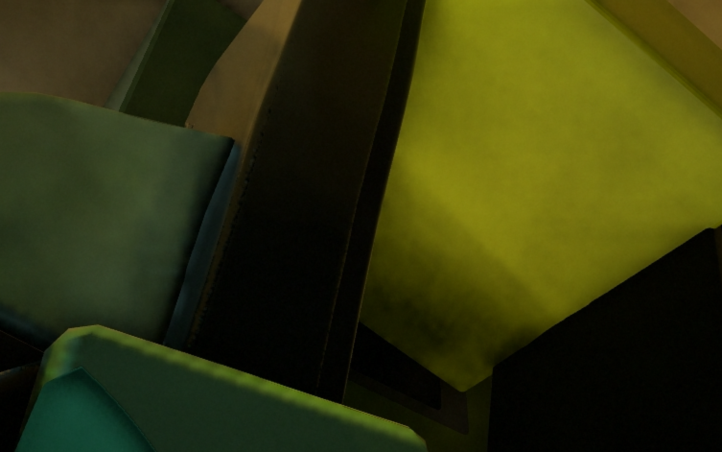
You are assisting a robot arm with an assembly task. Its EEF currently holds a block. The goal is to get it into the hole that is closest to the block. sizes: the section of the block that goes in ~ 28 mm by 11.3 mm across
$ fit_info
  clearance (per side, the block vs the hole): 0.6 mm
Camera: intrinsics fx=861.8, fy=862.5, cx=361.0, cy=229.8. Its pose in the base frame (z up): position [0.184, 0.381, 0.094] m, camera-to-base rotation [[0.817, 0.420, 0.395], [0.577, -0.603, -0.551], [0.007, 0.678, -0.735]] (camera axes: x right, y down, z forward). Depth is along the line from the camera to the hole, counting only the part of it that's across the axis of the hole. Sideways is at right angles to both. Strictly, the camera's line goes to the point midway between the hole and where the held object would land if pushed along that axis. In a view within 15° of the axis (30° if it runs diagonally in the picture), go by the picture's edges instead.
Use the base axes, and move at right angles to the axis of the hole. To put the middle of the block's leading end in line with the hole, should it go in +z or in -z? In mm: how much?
0.4 mm -z

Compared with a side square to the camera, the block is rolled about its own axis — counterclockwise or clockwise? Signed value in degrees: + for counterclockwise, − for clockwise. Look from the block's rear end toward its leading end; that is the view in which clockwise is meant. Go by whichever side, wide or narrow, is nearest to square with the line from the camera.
18

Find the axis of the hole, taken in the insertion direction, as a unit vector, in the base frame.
[0.00, -1.00, 0.00]

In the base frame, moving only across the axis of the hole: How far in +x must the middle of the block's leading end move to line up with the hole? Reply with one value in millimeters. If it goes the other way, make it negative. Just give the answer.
-0.2

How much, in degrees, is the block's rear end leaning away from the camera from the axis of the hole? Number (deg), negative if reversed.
-3

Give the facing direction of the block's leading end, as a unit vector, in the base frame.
[-0.01, -1.00, -0.07]

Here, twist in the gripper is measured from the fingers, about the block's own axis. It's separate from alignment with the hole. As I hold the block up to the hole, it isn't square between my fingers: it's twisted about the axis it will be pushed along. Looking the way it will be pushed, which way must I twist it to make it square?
Counterclockwise

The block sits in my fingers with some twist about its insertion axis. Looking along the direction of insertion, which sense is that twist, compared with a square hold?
Clockwise

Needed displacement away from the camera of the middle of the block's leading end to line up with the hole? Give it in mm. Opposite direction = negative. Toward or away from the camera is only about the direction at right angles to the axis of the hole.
0.2

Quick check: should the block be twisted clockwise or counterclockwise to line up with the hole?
counterclockwise

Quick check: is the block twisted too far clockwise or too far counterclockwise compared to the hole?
clockwise

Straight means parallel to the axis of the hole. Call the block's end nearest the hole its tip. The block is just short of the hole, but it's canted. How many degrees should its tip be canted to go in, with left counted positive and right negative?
-3°

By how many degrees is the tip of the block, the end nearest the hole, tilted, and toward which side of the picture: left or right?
3° to the left

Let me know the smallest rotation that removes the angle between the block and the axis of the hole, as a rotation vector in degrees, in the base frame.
[-4, 0, 1]

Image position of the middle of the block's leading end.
[349, 265]

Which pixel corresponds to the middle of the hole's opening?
[314, 295]

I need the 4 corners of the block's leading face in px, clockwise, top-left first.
[243, 136], [475, 312], [460, 398], [196, 208]

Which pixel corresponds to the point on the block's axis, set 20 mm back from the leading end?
[505, 123]

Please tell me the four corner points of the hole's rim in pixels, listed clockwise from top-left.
[186, 177], [437, 313], [441, 412], [156, 273]

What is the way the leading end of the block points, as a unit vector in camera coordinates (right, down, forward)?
[-0.59, 0.55, 0.59]

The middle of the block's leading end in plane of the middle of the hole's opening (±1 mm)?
no

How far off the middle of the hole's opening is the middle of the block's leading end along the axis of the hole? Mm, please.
5.4 mm

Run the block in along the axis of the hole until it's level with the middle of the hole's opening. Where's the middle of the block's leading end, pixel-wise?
[316, 300]

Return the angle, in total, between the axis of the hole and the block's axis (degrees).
4
